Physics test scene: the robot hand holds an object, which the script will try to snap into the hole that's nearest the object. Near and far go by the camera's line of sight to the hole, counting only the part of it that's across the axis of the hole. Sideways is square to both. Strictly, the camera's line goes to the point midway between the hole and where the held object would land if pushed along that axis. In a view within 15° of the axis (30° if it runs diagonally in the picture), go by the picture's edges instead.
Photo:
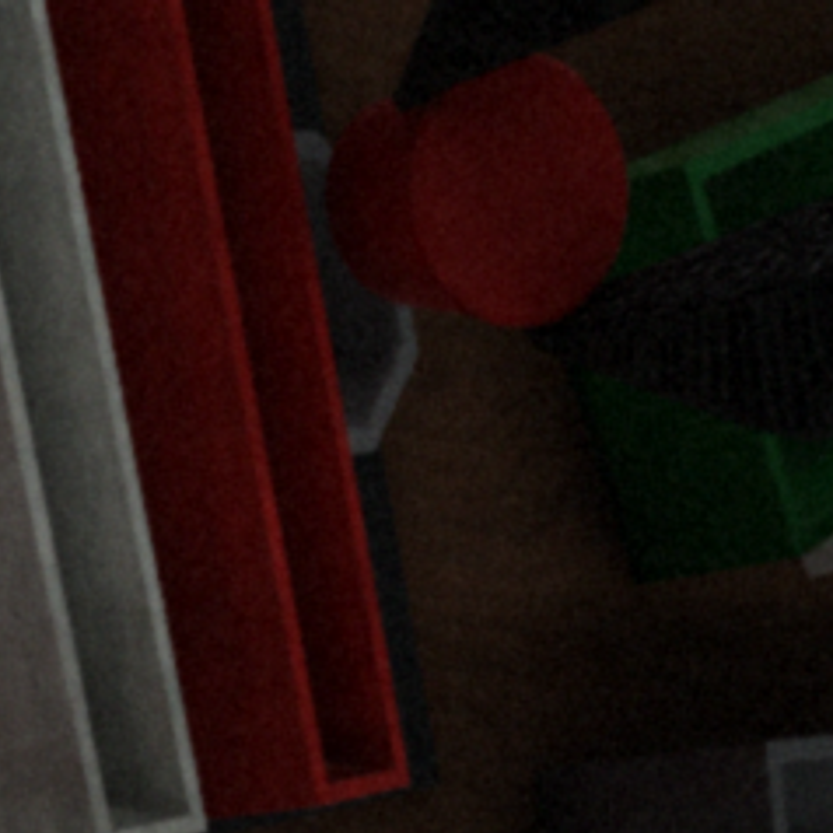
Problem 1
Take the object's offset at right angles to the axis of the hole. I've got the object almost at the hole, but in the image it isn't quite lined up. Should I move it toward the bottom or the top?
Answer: bottom
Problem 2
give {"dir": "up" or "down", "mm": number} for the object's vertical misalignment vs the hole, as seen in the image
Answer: {"dir": "up", "mm": 9.5}
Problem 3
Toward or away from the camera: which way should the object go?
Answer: Away from the camera
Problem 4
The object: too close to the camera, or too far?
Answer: Too close
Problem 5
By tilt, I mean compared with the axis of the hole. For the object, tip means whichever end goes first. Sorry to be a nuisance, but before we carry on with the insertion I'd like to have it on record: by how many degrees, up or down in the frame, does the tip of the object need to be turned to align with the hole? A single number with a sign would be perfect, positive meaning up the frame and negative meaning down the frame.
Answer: -5°
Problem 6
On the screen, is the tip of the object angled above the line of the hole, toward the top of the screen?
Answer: Yes
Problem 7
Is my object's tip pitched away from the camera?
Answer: Yes.
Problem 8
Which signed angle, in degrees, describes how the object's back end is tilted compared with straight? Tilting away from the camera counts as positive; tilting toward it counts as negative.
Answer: -17°
